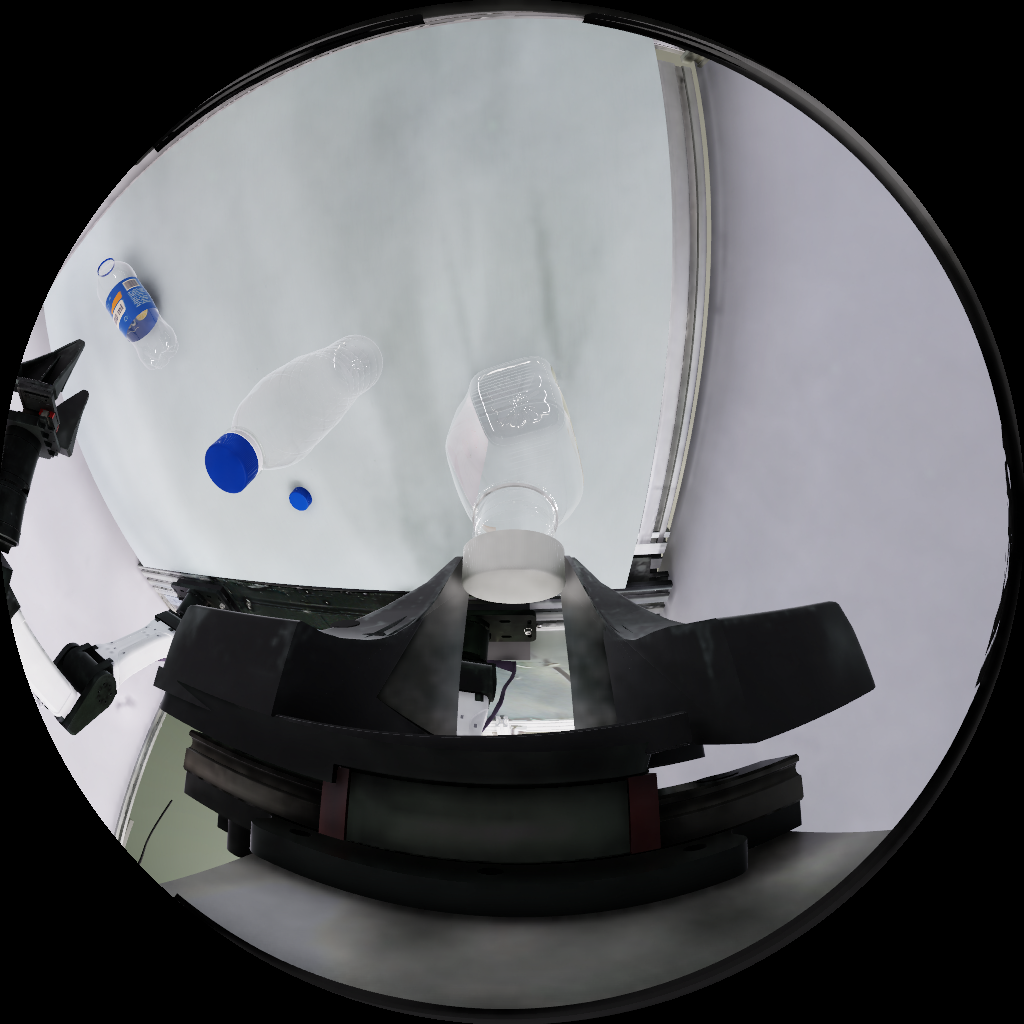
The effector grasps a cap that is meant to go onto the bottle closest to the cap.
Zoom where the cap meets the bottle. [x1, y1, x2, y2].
[440, 470, 620, 650]
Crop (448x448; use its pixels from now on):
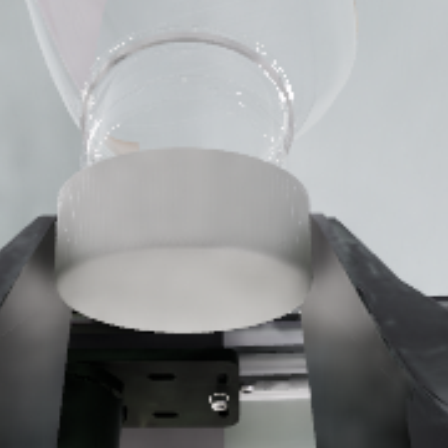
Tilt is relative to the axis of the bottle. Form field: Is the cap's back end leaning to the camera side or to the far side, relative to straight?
The back end leans 22° to the far side.
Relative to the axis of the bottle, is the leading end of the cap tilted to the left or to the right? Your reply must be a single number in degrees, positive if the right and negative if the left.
-1
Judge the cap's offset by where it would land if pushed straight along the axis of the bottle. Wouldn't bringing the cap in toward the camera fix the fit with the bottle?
No
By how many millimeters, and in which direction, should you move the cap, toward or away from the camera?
5 mm away from the camera
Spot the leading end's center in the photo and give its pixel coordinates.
x=183, y=208
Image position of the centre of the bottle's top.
x=185, y=180
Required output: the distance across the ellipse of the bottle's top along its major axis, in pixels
200 px
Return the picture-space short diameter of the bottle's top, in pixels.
151 px
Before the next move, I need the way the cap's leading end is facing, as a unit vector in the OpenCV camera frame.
[0.01, -0.85, 0.53]
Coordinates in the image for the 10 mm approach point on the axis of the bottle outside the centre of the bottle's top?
x=184, y=217
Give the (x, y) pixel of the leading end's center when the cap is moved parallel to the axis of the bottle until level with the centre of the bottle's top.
x=185, y=160
